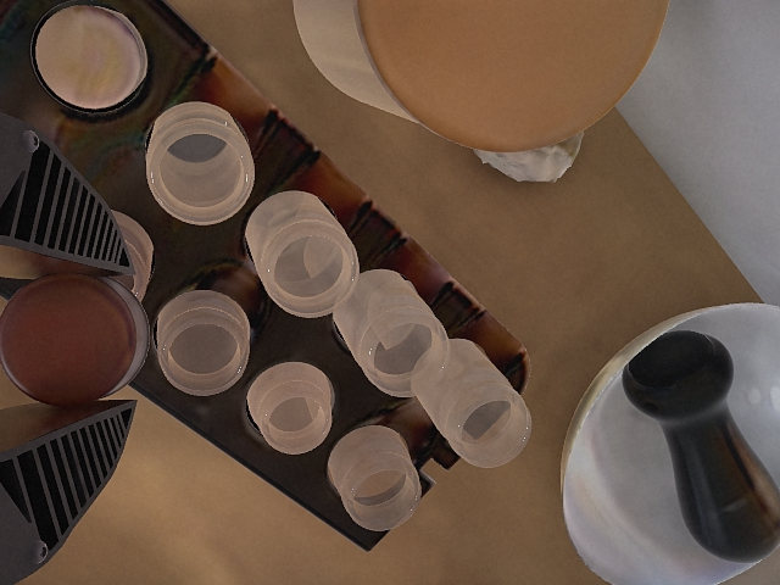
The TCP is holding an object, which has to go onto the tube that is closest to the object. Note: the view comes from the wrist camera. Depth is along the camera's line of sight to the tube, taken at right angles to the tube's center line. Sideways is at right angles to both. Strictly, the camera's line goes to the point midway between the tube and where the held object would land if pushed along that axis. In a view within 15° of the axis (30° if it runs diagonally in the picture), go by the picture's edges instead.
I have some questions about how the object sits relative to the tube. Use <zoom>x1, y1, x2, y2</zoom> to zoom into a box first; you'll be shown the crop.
<zoom>0, 120, 300, 420</zoom>
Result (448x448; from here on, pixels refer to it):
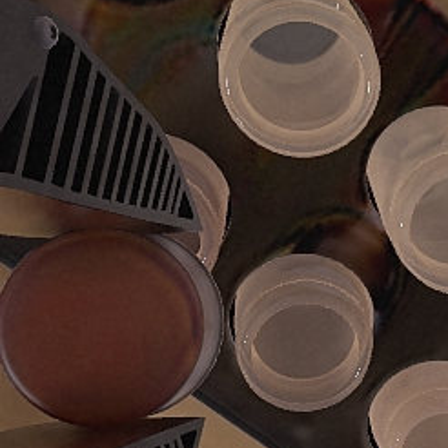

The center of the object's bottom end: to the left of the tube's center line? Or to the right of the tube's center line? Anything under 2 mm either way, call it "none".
none

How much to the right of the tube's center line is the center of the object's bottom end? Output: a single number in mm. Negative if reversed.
+1.5

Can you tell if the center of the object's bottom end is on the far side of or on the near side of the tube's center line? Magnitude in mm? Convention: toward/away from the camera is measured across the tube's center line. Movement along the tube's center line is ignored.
2.8 mm to the far side

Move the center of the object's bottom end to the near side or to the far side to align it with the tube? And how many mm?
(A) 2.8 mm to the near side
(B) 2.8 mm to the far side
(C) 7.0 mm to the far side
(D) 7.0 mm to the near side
A

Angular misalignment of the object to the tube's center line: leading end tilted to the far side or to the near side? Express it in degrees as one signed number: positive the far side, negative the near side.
+16

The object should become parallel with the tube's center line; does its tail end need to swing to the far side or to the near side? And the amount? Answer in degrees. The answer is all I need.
16 degrees to the far side

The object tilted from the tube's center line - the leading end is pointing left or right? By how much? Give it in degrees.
13 degrees right

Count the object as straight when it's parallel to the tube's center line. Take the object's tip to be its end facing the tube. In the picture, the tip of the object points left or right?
right

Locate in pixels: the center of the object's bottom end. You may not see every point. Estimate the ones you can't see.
(124,322)

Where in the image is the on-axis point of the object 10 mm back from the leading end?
(107,325)

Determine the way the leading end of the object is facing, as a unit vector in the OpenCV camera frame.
[-0.14, 0.01, 0.99]

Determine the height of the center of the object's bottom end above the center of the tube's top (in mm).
30.1

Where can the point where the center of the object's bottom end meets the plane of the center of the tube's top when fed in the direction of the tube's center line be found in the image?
(143,263)

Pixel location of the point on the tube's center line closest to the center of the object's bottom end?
(119,304)

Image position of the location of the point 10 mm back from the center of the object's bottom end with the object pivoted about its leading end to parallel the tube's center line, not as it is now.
(116,346)

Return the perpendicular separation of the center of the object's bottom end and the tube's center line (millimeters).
3.2
